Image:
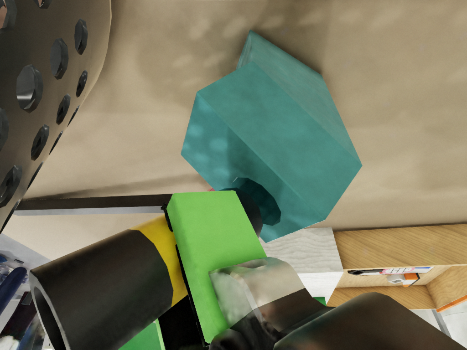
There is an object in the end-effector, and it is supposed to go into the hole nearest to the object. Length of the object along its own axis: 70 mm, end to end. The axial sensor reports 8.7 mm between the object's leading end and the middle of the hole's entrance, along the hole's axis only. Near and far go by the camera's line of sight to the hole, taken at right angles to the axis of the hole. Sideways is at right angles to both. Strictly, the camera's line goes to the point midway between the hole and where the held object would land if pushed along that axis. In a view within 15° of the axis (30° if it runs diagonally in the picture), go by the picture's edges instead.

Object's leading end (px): (237, 216)
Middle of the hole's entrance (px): (254, 202)
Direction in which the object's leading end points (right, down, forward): [0.61, -0.23, 0.76]
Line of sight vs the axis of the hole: 60°
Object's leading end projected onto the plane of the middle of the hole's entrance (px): (249, 203)
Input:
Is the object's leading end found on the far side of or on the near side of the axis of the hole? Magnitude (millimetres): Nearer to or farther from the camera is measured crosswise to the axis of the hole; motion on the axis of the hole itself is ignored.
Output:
Far side, 4.7 mm
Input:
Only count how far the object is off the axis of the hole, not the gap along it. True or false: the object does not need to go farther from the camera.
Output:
True
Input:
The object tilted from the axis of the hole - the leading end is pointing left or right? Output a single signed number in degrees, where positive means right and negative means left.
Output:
10
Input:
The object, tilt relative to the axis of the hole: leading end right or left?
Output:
Right
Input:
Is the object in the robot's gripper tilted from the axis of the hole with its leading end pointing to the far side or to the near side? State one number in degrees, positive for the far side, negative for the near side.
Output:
22
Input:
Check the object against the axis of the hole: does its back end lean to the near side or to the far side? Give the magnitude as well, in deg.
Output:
Near side, 22°
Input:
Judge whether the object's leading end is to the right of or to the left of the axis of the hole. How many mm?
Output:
Left, 1.3 mm
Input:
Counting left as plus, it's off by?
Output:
1.3 mm
